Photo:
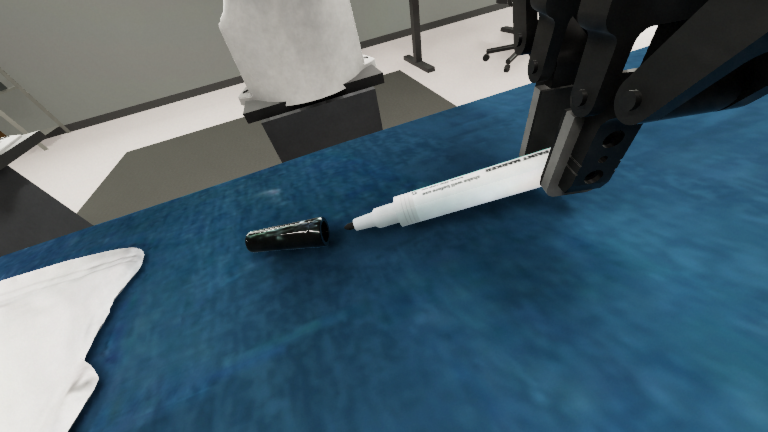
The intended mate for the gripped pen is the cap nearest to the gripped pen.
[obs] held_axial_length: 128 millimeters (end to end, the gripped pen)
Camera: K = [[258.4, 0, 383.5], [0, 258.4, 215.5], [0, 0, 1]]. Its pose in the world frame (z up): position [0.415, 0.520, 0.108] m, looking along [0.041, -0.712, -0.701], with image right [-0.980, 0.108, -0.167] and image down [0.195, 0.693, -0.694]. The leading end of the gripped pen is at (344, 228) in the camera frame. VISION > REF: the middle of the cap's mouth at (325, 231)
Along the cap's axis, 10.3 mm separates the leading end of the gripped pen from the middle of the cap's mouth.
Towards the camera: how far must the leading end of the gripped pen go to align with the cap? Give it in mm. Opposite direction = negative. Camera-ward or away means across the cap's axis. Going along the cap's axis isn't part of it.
3.2
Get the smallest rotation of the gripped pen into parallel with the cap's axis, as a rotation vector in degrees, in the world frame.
[-1, -11, 0]
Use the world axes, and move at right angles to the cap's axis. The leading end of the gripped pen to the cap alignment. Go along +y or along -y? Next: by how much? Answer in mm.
2.4 mm +y
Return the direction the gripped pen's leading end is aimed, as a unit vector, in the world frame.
[0.98, -0.06, -0.20]
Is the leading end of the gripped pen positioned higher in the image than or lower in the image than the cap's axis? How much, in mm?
0.3 mm higher
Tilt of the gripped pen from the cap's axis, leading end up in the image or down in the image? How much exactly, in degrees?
8° down
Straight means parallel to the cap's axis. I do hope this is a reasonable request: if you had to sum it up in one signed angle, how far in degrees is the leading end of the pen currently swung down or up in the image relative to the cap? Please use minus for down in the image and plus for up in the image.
-8°
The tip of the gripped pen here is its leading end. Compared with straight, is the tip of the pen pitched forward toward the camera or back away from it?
The tip is pitched back away from the camera.
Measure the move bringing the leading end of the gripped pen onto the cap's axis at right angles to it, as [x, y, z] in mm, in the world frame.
[0.2, 2.4, 2.1]
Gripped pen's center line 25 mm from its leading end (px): (386, 215)
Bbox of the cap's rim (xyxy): [321, 220, 328, 241]
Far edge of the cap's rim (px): (328, 230)
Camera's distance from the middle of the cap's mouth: 14.6 cm
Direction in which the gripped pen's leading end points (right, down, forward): [-0.93, 0.28, 0.22]
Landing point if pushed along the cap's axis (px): (326, 230)
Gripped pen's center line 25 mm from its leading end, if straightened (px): (389, 221)
